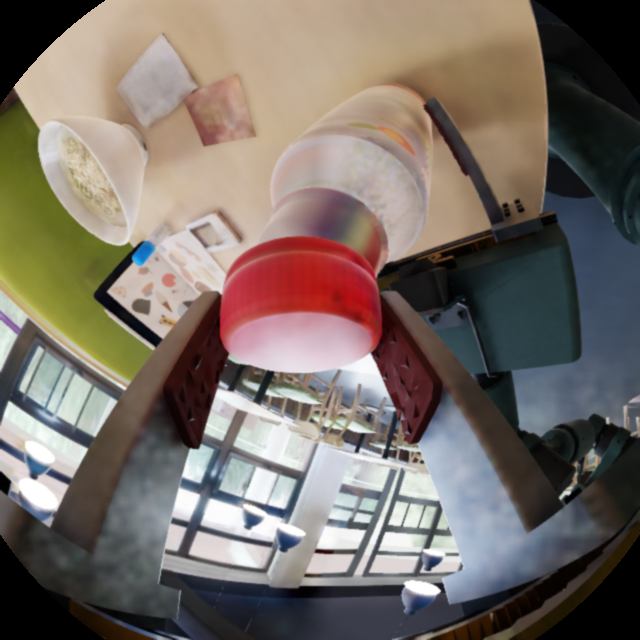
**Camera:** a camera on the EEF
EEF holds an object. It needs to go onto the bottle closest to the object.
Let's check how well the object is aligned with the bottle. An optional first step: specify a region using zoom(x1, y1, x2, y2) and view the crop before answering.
zoom(190, 150, 460, 420)
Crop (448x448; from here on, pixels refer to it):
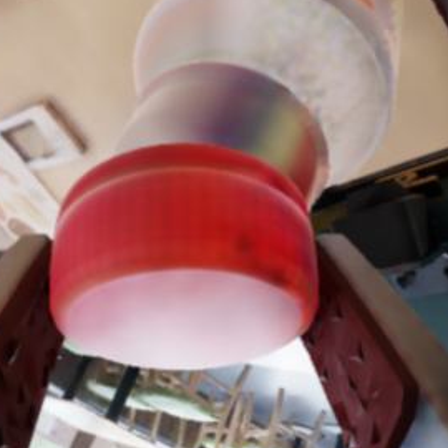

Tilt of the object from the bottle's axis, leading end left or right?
left

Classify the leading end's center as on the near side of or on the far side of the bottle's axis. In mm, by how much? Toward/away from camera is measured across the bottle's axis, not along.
0.0 mm

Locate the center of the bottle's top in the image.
(203, 199)

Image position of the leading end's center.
(183, 234)

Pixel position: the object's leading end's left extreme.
(57, 215)

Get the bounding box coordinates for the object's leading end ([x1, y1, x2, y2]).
[58, 141, 307, 293]

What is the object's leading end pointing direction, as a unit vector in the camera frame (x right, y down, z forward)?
[-0.05, -0.87, 0.50]

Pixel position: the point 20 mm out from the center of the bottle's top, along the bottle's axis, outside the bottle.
(157, 293)

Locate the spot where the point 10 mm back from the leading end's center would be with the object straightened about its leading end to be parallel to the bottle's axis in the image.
(159, 284)

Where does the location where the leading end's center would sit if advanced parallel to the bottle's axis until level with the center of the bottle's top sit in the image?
(201, 198)
